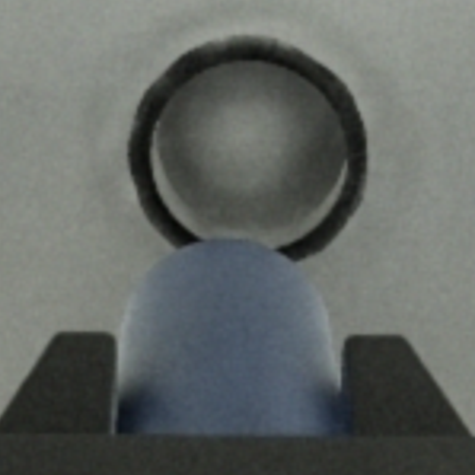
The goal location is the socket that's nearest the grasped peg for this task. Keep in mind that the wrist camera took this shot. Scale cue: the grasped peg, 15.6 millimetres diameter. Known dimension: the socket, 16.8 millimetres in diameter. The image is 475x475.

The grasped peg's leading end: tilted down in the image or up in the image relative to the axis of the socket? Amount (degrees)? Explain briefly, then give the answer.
Leading end at (225, 337)
20 mm back along its center line: (228, 422)
If it were straight, that would be at (211, 419)
The difference has a component of 2.3 px down in the image
At about 14.01 px/mm, that's 2.3 / 14.01 = 0.2 mm
Its rear end leans asin(0.2 / 20) = 1° that way, so its leading end points up in the image
Final answer: up, 1 degree

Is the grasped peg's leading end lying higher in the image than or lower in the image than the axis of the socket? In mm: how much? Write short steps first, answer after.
Leading end at (225, 337), socket at (248, 157)
Gap along the axis ≈ 34.2 mm
Pushed straight in, it lands at (245, 226)
Its miss has a component of 68.6 px down in the image
Scale that way ≈ 11.28 px/mm
Offset = 68.6 / 11.28 = 6.1 mm
Final answer: lower, 6.1 mm

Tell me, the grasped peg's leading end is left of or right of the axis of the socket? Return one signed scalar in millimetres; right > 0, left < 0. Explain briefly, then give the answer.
Leading end at (225, 337), socket at (248, 157)
Gap along the axis ≈ 34.2 mm
Pushed straight in, it lands at (245, 226)
Its miss has a component of 4.3 px left
Scale that way ≈ 11.57 px/mm
Offset = 4.3 / 11.57 = 0.4 mm
Final answer: -0.4

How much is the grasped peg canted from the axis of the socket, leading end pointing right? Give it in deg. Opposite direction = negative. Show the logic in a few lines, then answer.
Leading end at (225, 337)
20 mm back along its center line: (228, 422)
If it were straight, that would be at (211, 419)
The difference has a component of 17.2 px right
At about 14.71 px/mm, that's 17.2 / 14.71 = 1.2 mm
Its rear end leans asin(1.2 / 20) = 3° that way, so its leading end points left
Final answer: -3
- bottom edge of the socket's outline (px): (249, 253)
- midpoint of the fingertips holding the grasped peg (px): (214, 389)
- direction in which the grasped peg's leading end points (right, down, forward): [-0.05, -0.28, 0.96]
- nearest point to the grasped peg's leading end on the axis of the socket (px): (229, 258)
